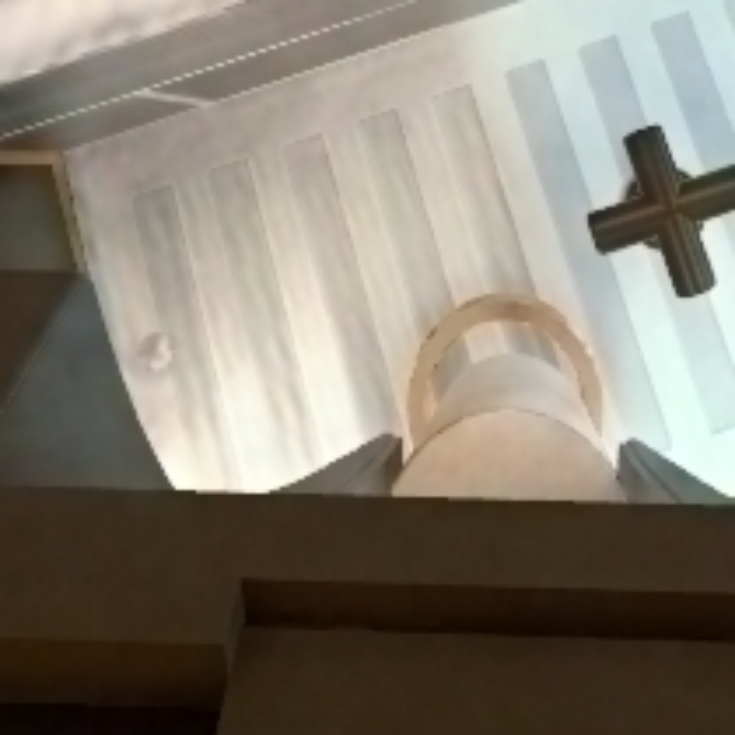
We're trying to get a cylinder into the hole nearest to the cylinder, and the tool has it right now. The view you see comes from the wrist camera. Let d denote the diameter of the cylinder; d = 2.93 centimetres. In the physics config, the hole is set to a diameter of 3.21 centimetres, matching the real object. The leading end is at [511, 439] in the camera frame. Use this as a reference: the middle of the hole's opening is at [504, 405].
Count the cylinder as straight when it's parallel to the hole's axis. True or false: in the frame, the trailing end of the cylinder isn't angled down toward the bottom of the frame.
True
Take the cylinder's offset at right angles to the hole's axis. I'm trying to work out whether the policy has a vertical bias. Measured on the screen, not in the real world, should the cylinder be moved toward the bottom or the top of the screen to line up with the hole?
Top
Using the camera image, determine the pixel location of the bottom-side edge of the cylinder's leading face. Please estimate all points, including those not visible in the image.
[512, 531]
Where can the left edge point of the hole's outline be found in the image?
[425, 405]
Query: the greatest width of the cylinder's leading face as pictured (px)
178 px
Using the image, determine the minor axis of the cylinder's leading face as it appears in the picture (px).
158 px
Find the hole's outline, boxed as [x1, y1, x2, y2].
[426, 320, 583, 493]
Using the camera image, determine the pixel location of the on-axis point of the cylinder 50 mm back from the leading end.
[510, 490]
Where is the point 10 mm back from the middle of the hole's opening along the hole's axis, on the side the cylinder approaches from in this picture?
[504, 416]
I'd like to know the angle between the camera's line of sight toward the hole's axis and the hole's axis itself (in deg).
11°
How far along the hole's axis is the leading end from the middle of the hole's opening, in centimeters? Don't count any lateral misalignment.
Unclear from nearly end-on: about 1.1 to 3.8 cm. A look from the side would settle it.
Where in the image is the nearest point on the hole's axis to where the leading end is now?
[503, 432]
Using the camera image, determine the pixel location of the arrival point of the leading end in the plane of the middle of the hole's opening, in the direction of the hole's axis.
[512, 412]
